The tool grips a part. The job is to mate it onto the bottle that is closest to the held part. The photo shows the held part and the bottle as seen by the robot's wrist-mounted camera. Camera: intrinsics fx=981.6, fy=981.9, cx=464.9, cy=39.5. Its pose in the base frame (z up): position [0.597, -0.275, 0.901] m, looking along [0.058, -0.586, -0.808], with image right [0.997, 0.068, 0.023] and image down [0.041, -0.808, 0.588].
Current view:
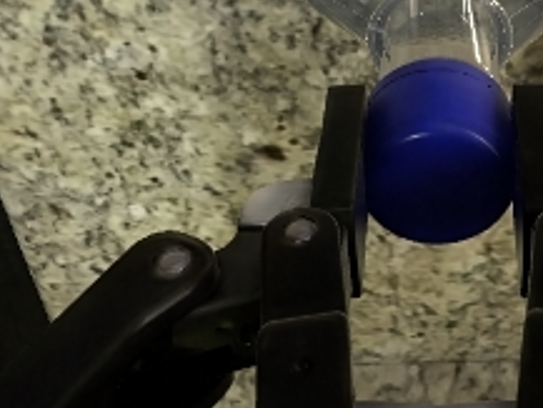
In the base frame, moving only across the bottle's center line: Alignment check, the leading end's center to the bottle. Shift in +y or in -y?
+y
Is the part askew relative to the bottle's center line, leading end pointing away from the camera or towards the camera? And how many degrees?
5° away
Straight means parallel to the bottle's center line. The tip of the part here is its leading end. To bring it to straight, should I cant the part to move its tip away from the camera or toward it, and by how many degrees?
Tip toward the camera, 5°
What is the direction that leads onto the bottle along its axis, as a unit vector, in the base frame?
[0.00, 0.00, -1.00]
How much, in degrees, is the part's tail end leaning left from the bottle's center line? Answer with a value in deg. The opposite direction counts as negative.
0
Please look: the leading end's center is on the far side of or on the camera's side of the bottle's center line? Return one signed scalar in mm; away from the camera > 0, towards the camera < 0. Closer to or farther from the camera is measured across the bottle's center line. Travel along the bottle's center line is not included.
1.9
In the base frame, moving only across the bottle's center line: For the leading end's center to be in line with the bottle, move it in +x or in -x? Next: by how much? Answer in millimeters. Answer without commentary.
0.4 mm +x
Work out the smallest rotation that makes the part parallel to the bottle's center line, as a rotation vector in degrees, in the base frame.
[5, 1, 0]
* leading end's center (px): [437, 121]
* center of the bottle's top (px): [439, 100]
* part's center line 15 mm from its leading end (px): [437, 167]
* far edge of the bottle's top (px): [439, 146]
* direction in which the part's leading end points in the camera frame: [-0.02, -0.52, 0.85]
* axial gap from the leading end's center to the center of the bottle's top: 4.2 mm
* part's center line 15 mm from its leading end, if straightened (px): [437, 172]
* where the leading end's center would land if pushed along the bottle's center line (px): [437, 107]
